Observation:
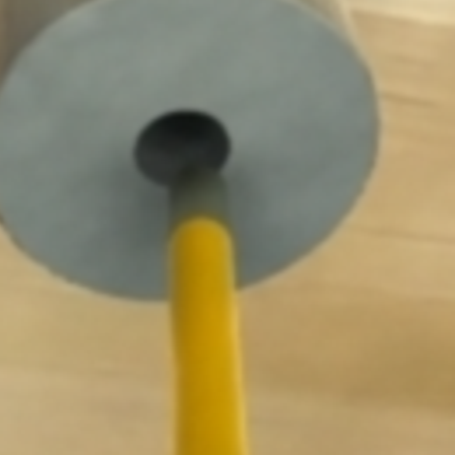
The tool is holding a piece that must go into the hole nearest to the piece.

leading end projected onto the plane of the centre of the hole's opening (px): [195, 173]
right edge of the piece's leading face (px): [223, 179]
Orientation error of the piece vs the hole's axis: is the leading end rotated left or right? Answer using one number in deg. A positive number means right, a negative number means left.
4
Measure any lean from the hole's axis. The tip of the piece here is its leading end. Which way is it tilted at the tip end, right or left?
right
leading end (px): [198, 183]
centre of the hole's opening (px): [182, 149]
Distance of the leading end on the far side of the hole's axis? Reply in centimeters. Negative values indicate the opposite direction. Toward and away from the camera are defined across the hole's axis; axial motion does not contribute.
0.4
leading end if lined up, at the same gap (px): [184, 159]
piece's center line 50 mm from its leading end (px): [207, 431]
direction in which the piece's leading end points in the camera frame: [0.01, -0.27, 0.96]
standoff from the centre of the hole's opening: 0.2 cm
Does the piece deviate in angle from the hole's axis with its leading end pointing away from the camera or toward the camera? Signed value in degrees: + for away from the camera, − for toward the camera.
12
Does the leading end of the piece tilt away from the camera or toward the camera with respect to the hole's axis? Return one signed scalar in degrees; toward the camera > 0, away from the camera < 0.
-12
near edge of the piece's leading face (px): [193, 160]
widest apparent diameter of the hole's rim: 97 px
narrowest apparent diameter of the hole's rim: 77 px
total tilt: 13°
